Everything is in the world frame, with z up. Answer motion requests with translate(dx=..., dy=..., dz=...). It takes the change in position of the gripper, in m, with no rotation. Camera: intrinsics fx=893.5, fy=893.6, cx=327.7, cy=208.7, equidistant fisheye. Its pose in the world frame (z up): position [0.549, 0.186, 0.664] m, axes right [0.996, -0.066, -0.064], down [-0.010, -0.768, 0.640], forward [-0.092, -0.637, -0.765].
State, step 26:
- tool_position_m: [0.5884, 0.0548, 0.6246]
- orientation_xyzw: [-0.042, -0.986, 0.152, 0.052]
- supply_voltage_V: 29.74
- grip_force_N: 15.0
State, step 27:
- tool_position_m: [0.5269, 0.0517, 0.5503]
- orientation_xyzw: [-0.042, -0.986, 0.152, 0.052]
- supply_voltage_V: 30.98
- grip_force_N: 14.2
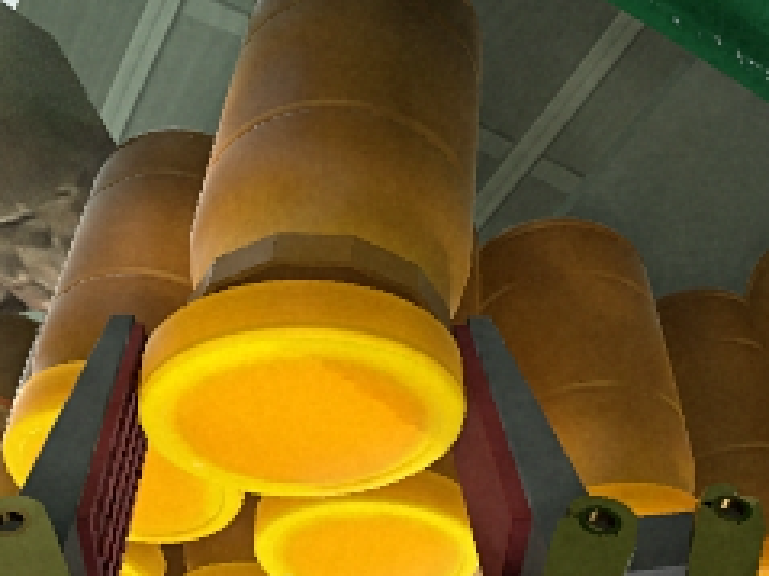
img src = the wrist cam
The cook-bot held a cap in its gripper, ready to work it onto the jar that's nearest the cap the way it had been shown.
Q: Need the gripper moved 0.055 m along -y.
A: translate(dx=0.0000, dy=-0.0550, dz=0.0000)
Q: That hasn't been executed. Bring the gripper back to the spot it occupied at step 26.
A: translate(dx=0.0615, dy=0.0031, dz=0.0743)
